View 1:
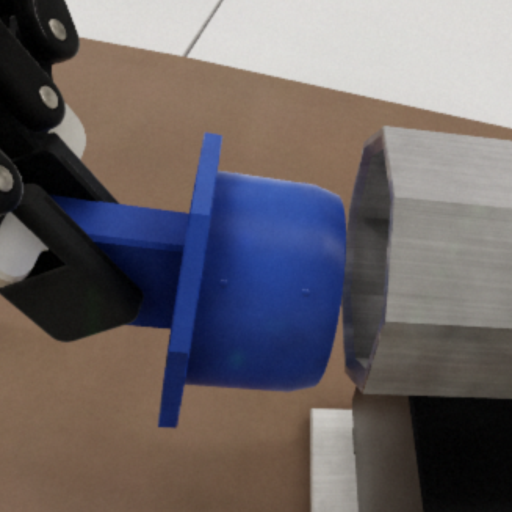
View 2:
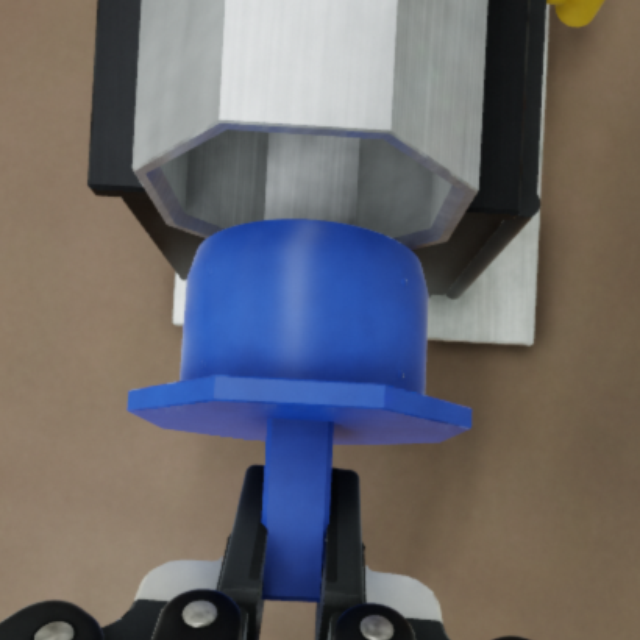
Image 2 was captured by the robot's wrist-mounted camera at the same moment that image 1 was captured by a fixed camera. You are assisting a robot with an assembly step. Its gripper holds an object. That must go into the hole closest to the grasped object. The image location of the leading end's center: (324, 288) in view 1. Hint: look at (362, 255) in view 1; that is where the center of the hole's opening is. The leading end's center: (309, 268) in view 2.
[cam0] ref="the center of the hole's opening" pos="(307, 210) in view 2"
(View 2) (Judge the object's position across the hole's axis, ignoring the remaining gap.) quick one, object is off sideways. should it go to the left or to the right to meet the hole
to the left
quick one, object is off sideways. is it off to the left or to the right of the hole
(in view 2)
to the right
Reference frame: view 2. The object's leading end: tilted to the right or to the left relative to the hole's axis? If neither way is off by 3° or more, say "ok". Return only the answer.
ok
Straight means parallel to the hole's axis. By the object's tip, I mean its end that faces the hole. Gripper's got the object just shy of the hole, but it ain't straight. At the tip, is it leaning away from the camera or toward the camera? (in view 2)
Away
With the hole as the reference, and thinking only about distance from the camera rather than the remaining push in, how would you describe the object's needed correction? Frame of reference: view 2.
Closer to the camera
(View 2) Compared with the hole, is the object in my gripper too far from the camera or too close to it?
It's too far from the camera.
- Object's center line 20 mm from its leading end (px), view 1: (240, 279)
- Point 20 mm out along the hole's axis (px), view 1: (276, 249)
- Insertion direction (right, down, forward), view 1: [0.97, 0.10, 0.21]
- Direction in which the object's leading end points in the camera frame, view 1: [0.96, 0.15, 0.25]
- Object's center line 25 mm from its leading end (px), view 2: (303, 389)
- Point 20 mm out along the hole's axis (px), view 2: (301, 317)
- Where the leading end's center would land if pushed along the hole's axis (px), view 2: (311, 232)
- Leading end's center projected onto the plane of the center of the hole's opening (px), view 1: (354, 290)
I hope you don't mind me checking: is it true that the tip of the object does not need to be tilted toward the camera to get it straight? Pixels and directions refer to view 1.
No
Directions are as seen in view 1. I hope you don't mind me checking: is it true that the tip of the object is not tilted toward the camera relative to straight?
Yes
